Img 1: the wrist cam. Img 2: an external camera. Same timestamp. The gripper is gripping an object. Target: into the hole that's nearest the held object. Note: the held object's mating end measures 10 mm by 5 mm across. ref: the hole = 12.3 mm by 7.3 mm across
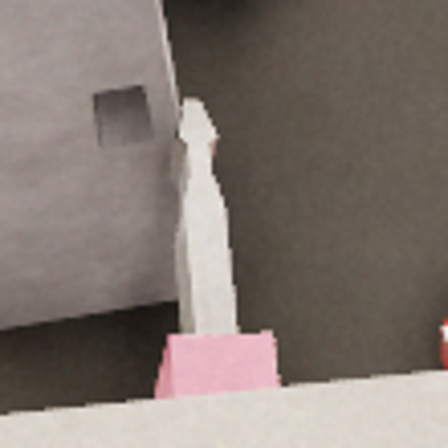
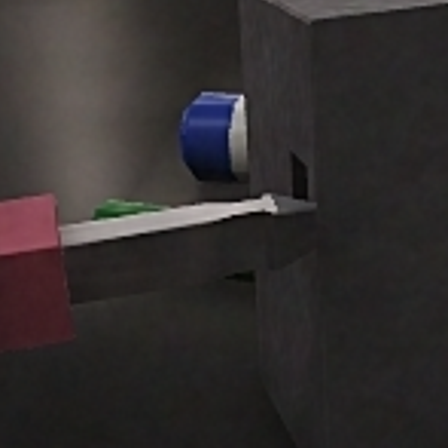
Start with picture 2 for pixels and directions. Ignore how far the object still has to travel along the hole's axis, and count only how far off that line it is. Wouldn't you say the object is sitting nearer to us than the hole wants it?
Yes
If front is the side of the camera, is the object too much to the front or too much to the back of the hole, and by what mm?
Too much to the front, 7.3 mm.
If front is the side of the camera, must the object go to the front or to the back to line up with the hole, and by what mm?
To the back, 7.3 mm.
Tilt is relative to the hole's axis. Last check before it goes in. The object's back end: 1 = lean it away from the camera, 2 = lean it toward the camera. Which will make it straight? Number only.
2
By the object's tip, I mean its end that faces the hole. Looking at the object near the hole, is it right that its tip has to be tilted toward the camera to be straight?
No
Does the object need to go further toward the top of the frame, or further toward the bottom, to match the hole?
Further toward the top
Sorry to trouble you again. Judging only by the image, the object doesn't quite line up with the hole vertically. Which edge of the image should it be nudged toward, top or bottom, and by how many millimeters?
Top, 4.3 mm
